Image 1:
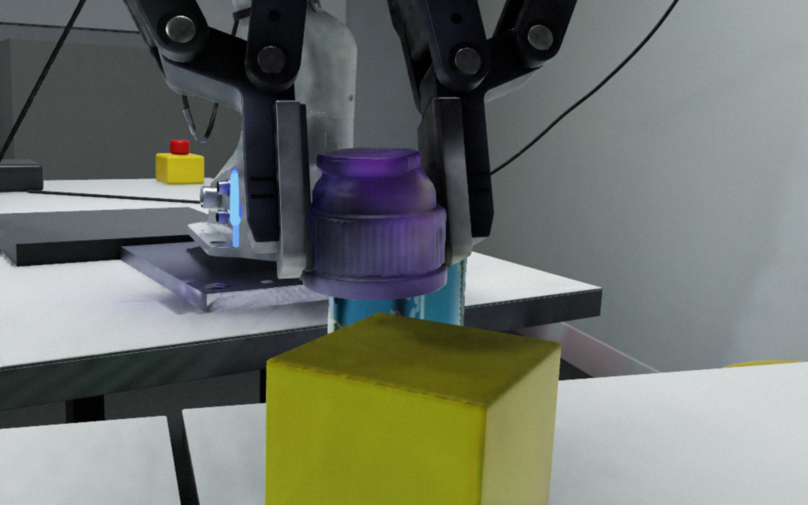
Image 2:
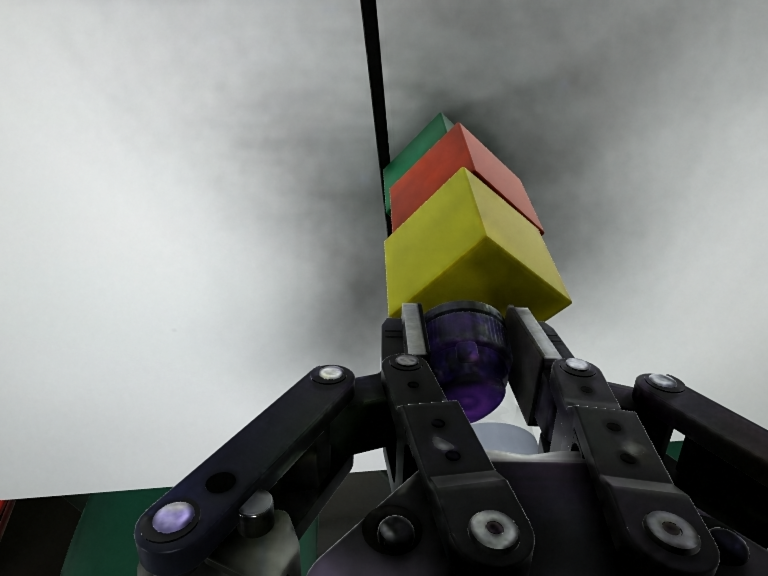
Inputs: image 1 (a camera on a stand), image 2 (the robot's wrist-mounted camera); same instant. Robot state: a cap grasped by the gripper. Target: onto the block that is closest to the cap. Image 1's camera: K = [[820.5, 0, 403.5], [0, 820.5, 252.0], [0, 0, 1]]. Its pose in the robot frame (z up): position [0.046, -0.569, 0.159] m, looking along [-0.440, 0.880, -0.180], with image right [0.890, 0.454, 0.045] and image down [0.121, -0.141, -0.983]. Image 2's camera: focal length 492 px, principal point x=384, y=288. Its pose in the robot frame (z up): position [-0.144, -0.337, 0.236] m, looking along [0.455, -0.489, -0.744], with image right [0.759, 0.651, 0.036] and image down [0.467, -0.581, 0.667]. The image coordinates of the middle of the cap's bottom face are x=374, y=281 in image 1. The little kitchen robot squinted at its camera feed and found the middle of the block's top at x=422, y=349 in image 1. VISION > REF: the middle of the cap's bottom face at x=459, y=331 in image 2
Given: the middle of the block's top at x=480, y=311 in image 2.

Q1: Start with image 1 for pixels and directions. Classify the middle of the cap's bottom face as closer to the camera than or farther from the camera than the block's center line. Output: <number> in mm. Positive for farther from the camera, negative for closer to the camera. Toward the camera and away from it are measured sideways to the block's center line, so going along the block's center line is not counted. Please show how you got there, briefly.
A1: Image 1: leading end at x=374, y=281, block at x=422, y=349
Image 2: leading end at x=459, y=331, block at x=480, y=311
Let g be the gap along the axis, d the offset away from image 1's camera, and s the offset to the right in image 1
s ≈ -11.3 mm
In image 1 it looks 14.5 mm out along the axis: 0.96 g + 0.29 d + 0.01 s = 14.5
In image 2 it looks 5.3 mm out along the axis: 0.72 g - 0.59 d + 0.36 s = 5.3
Solving: g = 14.6 mm, d = 2.0 mm
So: 2.0
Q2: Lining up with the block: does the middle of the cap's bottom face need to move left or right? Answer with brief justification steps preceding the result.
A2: Leading end at x=374, y=281, block at x=422, y=349
Gap along the axis ≈ 14.6 mm
Pushed straight on, it lands at x=372, y=344
Its miss has a component of 50.3 px left
Scale that way ≈ 4.46 px/mm
Offset = 50.3 / 4.46 = 11.3 mm
So: right
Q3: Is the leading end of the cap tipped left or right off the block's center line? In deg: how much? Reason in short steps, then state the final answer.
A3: Leading end at x=374, y=281
20 mm back along its center line: x=374, y=192
If it were straight, that would be at x=378, y=191
The difference has a component of 3.9 px left
At about 4.61 px/mm, that's 3.9 / 4.61 = 0.8 mm
Its back end leans asin(0.8 / 20) = 2° that way, so its leading end points right
So: 2° right
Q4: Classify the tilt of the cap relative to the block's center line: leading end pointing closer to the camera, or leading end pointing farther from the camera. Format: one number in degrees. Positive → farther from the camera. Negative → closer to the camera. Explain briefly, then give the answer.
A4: If it were straight, the cap would be seen about 78° from end-on
It's seen about 75° from end-on
Its back end leans 78 - 75 = 3° closer to the camera, so its leading end points farther from the camera
So: 3
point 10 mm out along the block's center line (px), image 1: x=424, y=306
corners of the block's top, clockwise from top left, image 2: x=387, y=318, x=486, y=235, x=574, y=303, x=476, y=369
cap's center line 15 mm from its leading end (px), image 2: x=464, y=366
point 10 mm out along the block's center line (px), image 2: x=485, y=330
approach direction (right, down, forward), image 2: [-0.04, -0.67, 0.74]
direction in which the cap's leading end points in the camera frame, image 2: [0.01, -0.69, 0.73]
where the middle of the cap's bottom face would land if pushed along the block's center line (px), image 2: x=453, y=302
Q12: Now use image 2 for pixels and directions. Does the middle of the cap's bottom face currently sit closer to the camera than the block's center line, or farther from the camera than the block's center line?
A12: closer
